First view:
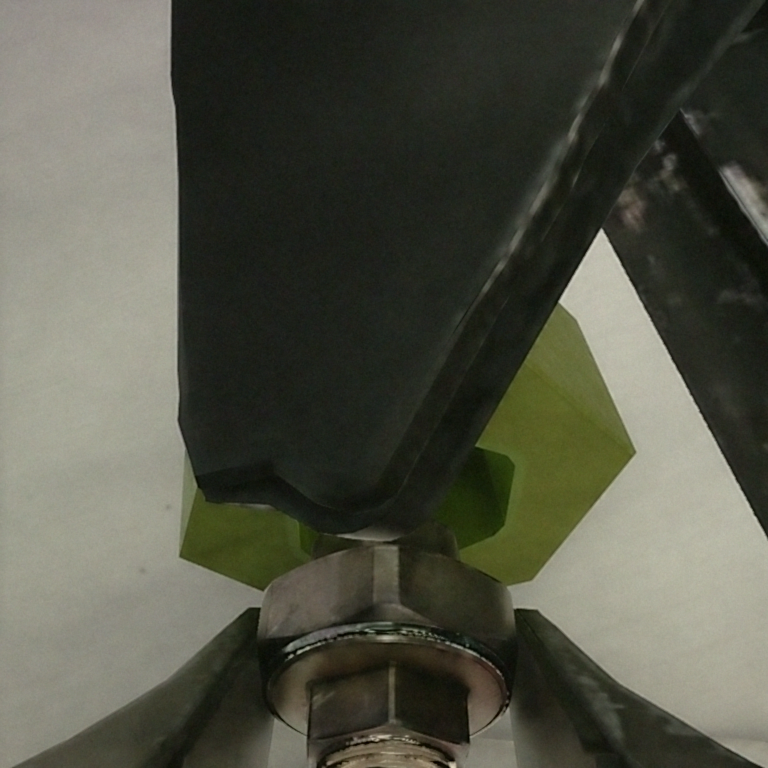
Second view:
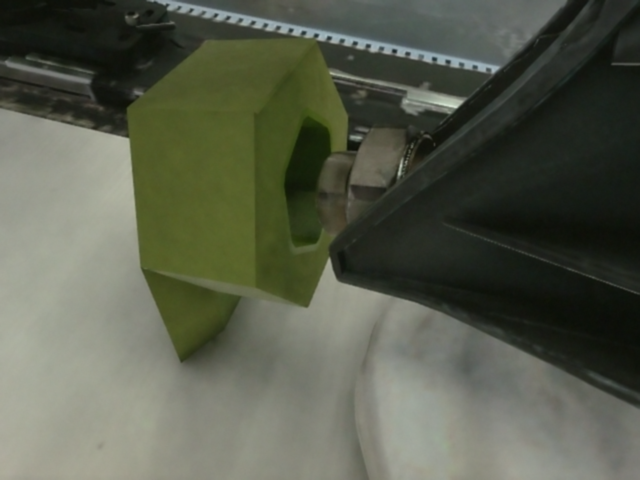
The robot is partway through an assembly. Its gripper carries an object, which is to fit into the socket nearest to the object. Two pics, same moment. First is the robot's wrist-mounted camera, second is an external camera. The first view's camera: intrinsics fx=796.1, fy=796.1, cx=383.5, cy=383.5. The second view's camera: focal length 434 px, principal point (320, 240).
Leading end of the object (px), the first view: (387, 550)
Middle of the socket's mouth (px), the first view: (404, 508)
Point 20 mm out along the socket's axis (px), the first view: (421, 603)
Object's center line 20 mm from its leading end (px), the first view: (387, 650)
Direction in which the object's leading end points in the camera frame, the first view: [0.01, -0.67, 0.74]
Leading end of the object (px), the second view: (333, 192)
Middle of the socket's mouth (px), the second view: (312, 184)
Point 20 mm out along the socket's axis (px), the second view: (370, 189)
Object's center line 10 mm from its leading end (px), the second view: (362, 194)
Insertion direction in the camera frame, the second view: [-0.94, -0.12, 0.32]
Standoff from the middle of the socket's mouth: 8.9 mm
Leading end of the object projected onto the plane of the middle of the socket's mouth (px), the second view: (307, 189)
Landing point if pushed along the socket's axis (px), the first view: (381, 509)

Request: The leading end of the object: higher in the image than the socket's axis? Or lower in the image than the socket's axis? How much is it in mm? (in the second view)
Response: 1.7 mm lower

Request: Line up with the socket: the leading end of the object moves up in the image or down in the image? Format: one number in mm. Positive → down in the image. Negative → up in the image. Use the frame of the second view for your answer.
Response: -1.7

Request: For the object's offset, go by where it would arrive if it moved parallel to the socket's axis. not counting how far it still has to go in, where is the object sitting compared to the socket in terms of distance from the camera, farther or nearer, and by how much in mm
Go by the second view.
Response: nearer, 4.0 mm

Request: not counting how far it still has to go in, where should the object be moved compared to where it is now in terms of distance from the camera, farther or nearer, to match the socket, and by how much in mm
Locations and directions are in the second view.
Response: farther, 4.0 mm

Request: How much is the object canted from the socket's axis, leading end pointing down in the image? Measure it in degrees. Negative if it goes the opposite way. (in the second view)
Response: 0

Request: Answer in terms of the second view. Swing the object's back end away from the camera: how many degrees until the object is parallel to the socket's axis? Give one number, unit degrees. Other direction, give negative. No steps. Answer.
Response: 9

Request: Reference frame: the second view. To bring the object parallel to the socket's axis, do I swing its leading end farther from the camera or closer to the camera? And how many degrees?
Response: 9 deg closer
